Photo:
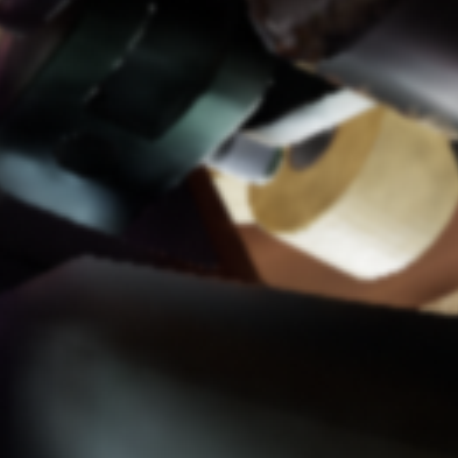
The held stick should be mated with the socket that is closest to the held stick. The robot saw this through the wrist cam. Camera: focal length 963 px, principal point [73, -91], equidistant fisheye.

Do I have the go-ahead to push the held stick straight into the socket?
Not yet. Tilt the held stick's back end 6° up in the image, pivoting on its leading end. Move the held stick 6 mm up in the image and 10 mm away from the camera. Then slide it straight in.
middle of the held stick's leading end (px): [270, 161]
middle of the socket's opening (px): [313, 136]
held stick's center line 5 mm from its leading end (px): [242, 150]
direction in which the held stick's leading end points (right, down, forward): [0.87, 0.43, 0.24]
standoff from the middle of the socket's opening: 10 mm
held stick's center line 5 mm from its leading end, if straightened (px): [244, 146]
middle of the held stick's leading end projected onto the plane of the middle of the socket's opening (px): [322, 190]
